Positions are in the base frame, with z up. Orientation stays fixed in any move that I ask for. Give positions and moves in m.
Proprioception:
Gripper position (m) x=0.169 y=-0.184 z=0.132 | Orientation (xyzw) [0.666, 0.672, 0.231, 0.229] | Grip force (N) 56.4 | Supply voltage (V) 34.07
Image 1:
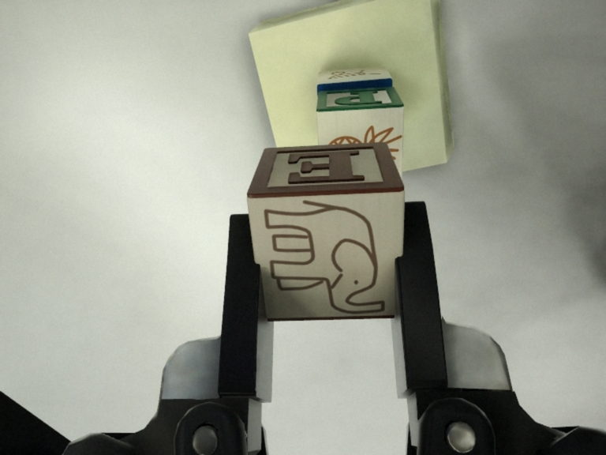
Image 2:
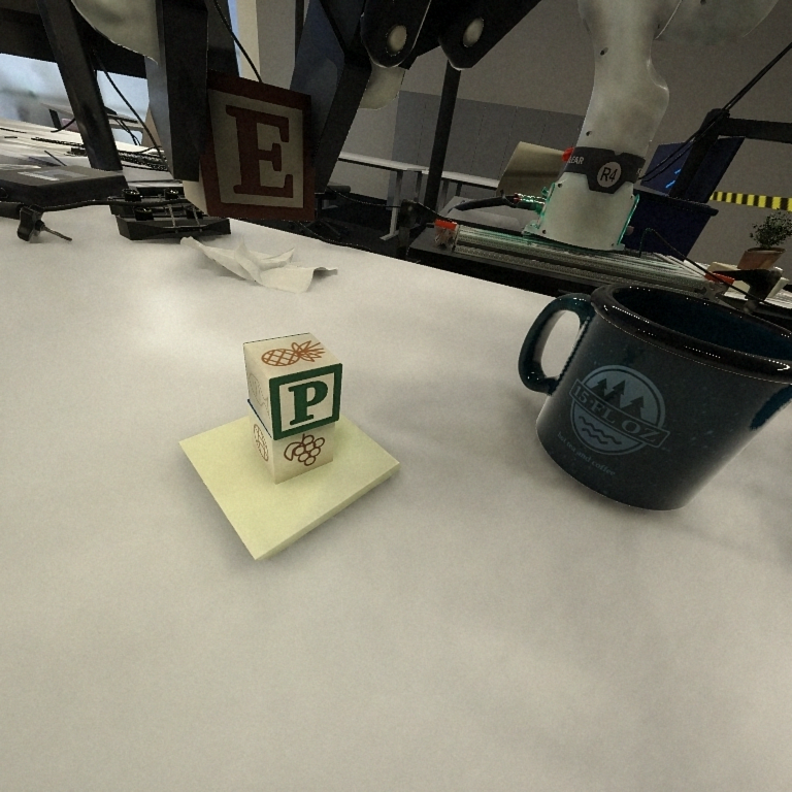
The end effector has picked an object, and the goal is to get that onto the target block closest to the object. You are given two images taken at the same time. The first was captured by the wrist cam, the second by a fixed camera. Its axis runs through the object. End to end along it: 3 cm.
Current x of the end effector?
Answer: 0.169
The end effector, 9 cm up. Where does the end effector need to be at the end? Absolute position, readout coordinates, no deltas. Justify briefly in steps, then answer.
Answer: Now at x=0.169 y=-0.184 z=0.132
Move by x=0.000 y=0.000 z=0.090
x: 0.169 + 0.000 = 0.169
y: -0.184 + 0.000 = -0.184
z: 0.132 + 0.090 = 0.222
Answer: x=0.169 y=-0.184 z=0.222
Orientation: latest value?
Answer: [0.666, 0.672, 0.231, 0.229]
